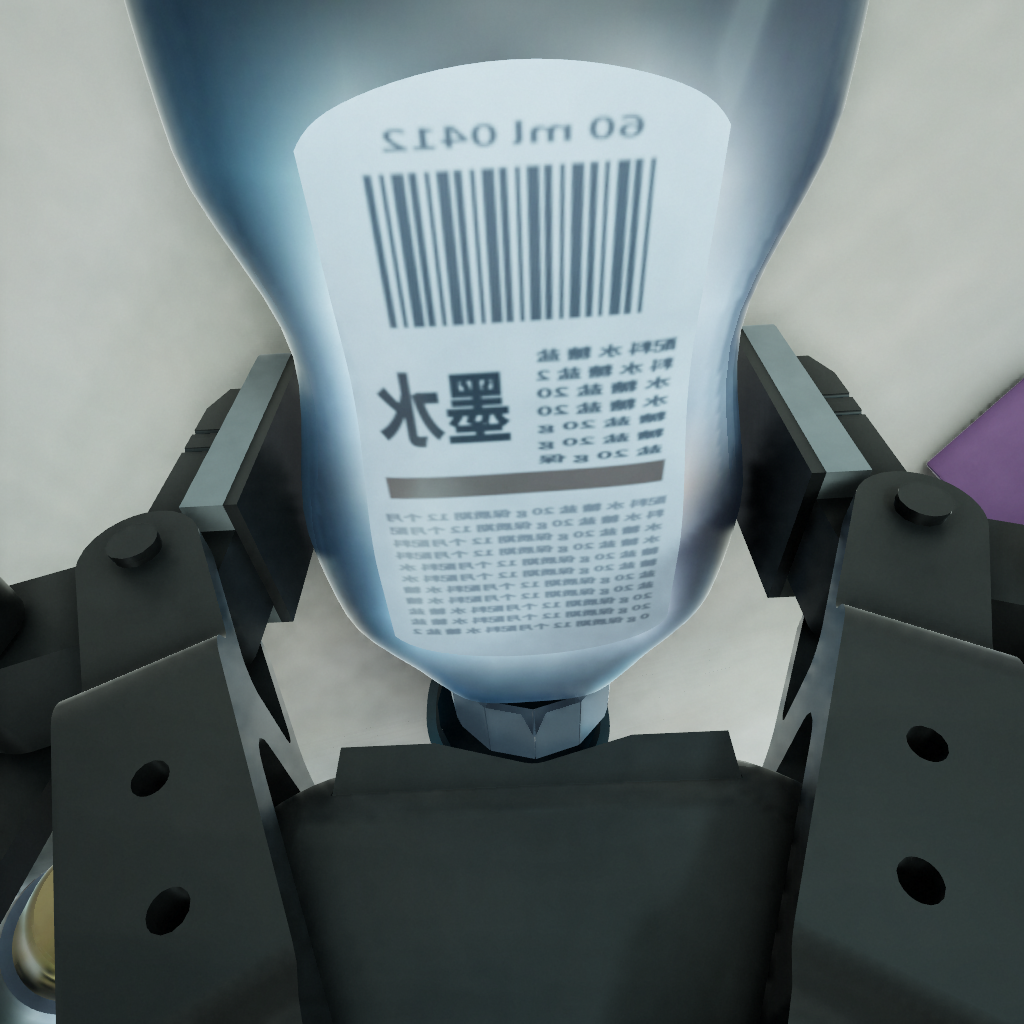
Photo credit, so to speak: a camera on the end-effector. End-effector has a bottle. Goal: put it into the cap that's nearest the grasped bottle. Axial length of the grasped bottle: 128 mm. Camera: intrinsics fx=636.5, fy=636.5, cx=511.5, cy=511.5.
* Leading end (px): (530, 681)
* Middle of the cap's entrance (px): (518, 704)
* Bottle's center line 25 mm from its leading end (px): (526, 608)
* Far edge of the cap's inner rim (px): (525, 644)
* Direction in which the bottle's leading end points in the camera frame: [0.04, 0.74, 0.67]
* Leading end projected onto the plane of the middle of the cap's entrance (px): (528, 692)
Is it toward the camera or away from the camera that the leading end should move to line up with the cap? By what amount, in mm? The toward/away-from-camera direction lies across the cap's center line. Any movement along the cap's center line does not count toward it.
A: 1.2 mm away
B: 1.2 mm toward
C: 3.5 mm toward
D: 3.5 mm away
C
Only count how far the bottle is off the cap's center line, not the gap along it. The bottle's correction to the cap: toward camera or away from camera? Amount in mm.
Toward camera, 3.5 mm.
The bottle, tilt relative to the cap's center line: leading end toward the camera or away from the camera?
Away
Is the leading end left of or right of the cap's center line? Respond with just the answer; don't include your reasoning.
Right
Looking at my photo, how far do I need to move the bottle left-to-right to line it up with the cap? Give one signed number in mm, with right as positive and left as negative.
-2.0 mm
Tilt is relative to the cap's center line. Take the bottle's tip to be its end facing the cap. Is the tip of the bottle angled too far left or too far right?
Too far right
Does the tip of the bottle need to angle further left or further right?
Further left
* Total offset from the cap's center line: 4.0 mm
